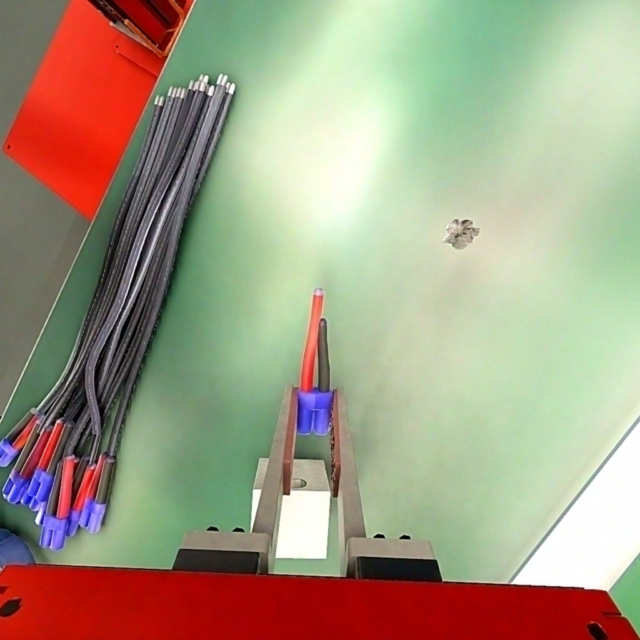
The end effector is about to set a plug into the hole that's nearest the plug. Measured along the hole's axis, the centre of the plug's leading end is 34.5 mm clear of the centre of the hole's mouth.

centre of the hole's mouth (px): (288, 482)
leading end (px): (312, 430)
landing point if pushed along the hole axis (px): (308, 494)

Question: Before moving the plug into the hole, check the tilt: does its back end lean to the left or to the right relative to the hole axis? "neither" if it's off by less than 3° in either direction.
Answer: neither

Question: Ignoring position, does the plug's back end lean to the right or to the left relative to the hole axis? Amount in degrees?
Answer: 0°

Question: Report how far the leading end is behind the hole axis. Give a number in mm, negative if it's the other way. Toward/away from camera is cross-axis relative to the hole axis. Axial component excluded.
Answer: -12.6

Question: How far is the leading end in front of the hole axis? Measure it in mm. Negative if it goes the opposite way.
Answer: 12.6

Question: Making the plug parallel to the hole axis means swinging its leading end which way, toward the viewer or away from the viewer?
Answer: toward

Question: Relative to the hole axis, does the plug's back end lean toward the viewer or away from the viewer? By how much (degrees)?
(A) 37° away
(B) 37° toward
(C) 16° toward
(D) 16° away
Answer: C

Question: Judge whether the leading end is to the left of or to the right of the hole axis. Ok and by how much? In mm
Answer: right, 11.6 mm

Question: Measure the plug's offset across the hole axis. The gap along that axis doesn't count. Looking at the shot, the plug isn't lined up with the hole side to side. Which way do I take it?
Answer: Left
